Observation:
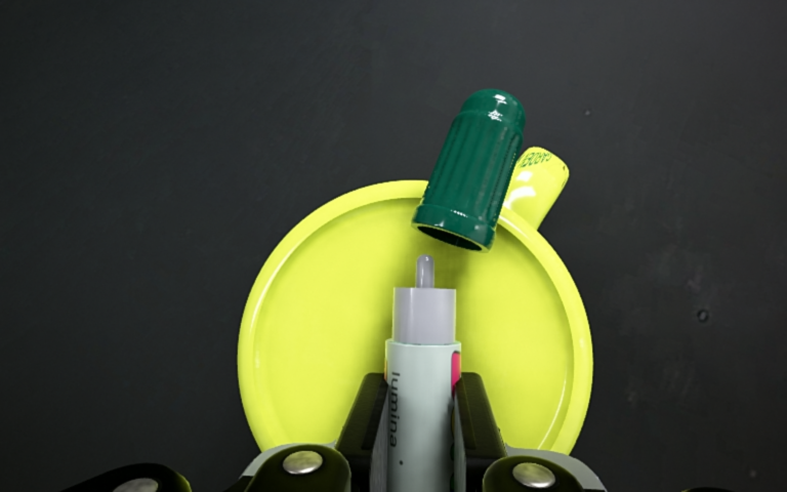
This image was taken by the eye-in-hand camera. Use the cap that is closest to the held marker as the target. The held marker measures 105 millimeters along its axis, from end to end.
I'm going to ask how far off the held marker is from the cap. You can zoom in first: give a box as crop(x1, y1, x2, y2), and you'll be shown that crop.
crop(240, 162, 570, 492)
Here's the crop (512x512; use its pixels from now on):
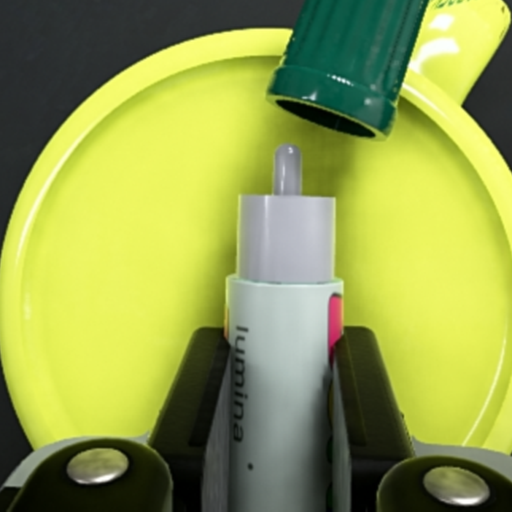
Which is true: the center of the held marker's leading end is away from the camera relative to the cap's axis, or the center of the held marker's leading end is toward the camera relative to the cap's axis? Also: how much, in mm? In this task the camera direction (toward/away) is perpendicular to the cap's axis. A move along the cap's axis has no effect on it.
1 mm away
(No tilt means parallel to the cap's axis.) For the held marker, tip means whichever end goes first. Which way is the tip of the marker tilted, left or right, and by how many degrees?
Left, 19 degrees
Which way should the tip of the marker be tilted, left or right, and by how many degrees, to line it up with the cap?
Right, 19 degrees
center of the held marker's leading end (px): [288, 142]
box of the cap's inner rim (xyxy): [275, 99, 376, 137]
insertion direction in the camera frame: [0.35, -0.93, 0.10]
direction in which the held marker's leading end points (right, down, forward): [0.02, -0.99, 0.11]
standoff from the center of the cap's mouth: 5 mm
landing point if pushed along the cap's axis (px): [299, 110]
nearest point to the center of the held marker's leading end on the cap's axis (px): [313, 151]
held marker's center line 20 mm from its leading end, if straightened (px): [239, 277]
